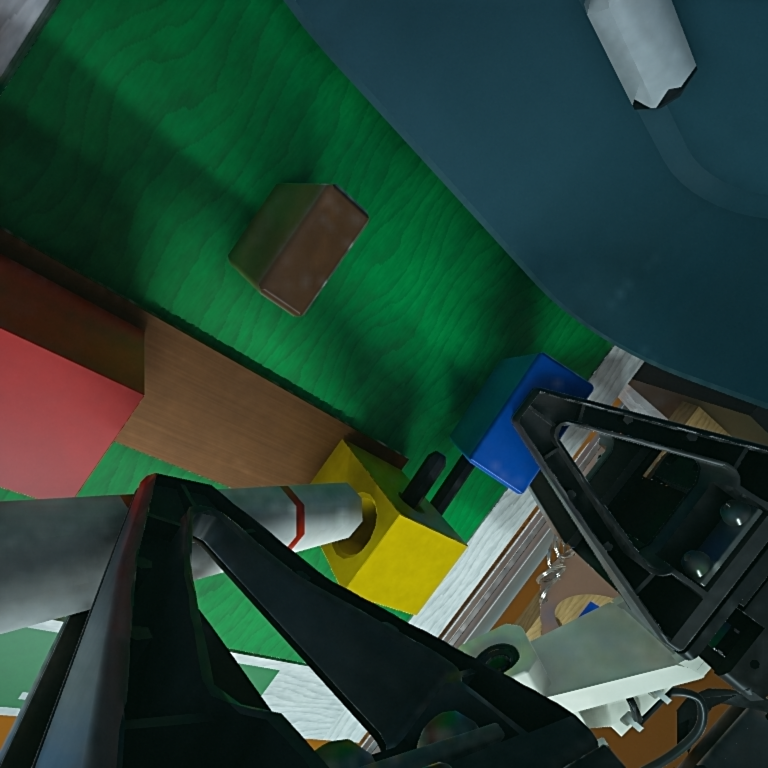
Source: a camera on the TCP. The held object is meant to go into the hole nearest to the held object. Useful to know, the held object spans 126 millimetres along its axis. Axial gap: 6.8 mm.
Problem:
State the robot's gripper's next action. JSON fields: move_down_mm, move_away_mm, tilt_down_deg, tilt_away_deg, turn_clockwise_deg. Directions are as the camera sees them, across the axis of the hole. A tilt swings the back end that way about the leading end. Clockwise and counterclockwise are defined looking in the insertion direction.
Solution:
{"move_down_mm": 3.0, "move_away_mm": -0.9, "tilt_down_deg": -15, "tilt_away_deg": 29, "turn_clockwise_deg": 0}
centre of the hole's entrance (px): (353,524)
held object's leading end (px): (341,509)
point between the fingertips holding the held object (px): (151,527)
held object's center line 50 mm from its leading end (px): (245,524)
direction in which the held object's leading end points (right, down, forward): [0.40, 0.16, 0.90]
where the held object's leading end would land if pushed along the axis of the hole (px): (355,515)
